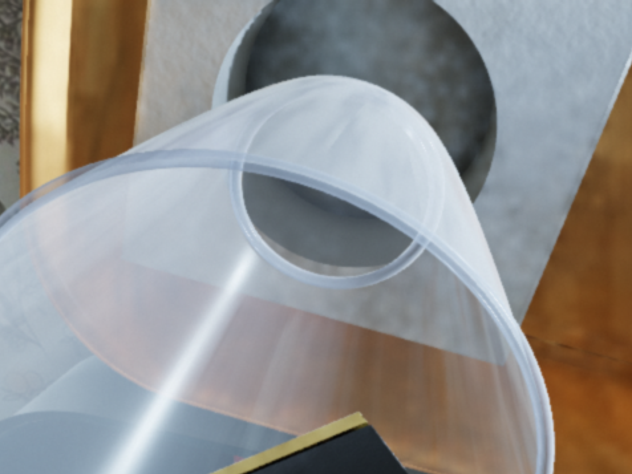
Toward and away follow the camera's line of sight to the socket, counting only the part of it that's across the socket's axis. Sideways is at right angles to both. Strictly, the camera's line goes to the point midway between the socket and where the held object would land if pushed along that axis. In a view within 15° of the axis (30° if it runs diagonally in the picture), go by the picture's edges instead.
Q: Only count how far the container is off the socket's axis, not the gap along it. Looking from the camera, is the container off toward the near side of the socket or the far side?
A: Far side
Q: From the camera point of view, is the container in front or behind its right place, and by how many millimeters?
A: Behind, 8.8 mm
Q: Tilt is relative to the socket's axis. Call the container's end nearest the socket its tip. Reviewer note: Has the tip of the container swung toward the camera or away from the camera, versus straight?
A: The tip has swung 3° toward the camera.
